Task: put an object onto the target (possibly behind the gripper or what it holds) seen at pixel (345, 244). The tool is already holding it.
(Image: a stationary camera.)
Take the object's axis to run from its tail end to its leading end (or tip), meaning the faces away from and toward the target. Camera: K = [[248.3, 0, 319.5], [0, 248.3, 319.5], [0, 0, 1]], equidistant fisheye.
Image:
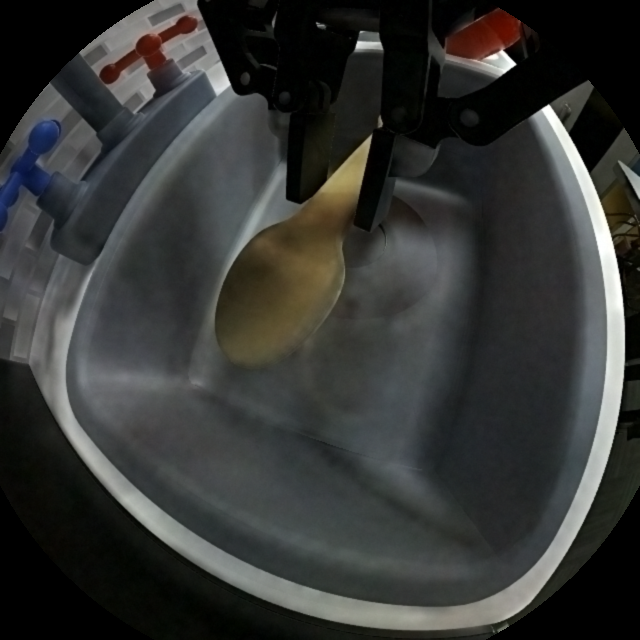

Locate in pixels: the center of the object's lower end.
[350, 202]

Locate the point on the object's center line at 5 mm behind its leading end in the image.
[349, 195]

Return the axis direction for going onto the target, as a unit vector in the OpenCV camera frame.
[0.16, 0.24, 0.96]

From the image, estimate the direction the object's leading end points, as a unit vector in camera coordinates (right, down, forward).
[0.14, 0.25, 0.96]

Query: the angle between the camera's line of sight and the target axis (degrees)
31 degrees

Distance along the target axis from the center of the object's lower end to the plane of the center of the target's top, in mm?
34.4 mm

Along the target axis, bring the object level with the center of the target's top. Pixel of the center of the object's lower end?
[353, 243]

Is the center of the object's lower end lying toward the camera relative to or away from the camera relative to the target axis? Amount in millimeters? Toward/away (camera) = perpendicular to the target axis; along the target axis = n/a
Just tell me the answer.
away, 0.5 mm

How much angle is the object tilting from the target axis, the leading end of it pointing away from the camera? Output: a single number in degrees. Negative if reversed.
0

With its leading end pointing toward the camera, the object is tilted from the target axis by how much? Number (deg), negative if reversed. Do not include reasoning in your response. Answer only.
0

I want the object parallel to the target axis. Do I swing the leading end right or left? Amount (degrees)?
right, 1 degree

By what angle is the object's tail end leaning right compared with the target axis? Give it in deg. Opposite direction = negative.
+1
